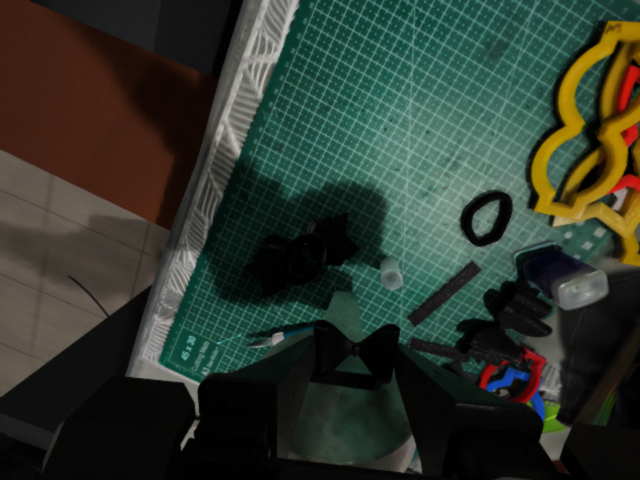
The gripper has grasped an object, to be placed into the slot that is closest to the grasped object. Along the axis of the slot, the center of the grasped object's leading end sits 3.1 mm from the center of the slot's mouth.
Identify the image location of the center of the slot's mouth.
(335, 378)
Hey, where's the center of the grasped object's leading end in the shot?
(352, 376)
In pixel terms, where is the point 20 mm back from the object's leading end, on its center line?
(355, 346)
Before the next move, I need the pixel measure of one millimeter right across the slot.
1.7
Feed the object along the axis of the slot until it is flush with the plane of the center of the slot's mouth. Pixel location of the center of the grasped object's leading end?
(352, 380)
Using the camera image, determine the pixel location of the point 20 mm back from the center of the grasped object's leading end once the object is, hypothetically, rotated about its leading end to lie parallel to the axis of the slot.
(354, 348)
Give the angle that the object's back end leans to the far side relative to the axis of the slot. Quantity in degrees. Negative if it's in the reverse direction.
4
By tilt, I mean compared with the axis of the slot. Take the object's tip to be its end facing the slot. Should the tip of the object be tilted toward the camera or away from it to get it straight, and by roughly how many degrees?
Away from the camera, 4°
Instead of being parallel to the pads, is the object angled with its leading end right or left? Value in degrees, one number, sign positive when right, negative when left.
0
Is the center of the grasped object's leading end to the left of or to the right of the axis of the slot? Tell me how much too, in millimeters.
9.7 mm right
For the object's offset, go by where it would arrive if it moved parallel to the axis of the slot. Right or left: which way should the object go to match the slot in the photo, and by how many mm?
Left, 9.7 mm
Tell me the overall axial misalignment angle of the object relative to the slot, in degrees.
4
